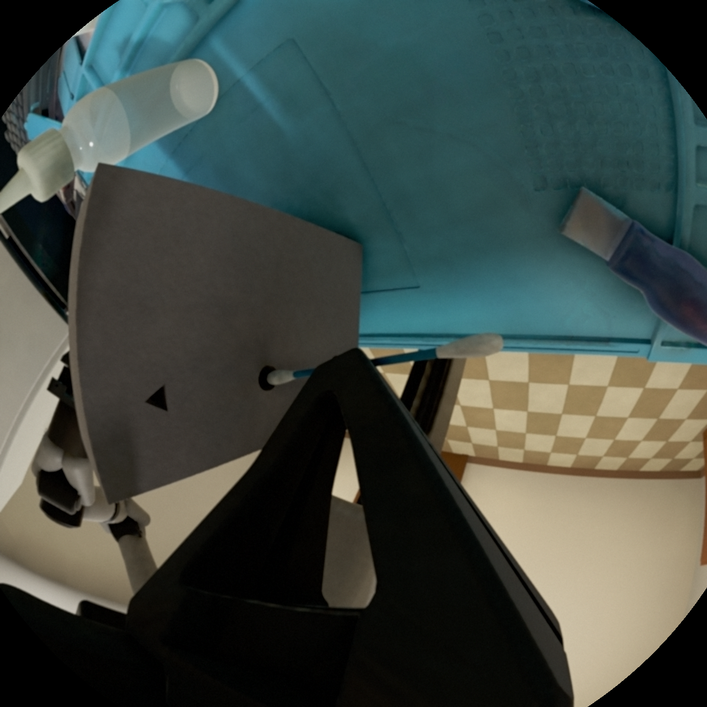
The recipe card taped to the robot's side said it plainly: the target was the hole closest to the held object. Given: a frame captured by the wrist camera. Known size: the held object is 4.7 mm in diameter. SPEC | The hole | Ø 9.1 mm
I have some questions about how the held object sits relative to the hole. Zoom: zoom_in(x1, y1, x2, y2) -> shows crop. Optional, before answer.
zoom_in(230, 340, 330, 440)
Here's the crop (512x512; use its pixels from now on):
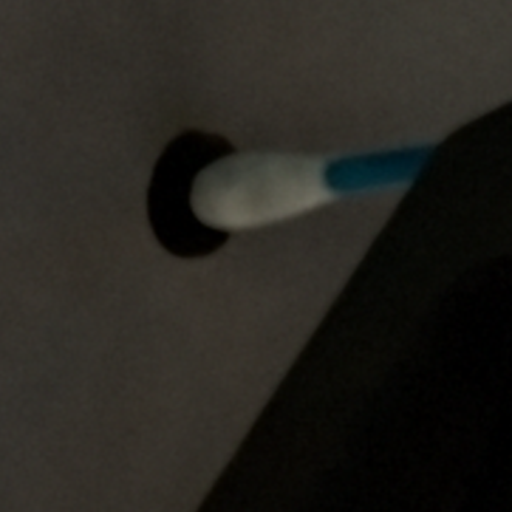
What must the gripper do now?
Swing the held object's rear end 12° down in the image and 10° away from the camera, pivoting on its leading end. Then slide it straight in.
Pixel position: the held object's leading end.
(202,196)
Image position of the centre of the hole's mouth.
(198,195)
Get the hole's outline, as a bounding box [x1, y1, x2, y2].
[147, 129, 245, 260]
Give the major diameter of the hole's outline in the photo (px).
133
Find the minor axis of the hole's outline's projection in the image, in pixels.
96
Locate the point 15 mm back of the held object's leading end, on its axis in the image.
(342,175)
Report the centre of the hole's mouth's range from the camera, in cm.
10.4 cm
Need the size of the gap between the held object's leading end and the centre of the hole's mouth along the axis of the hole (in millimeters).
0
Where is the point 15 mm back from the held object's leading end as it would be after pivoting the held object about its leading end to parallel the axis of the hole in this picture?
(363,233)
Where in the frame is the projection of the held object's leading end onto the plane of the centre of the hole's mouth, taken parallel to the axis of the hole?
(200,195)
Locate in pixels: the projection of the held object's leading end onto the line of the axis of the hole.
(200,195)
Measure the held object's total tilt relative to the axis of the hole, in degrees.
16
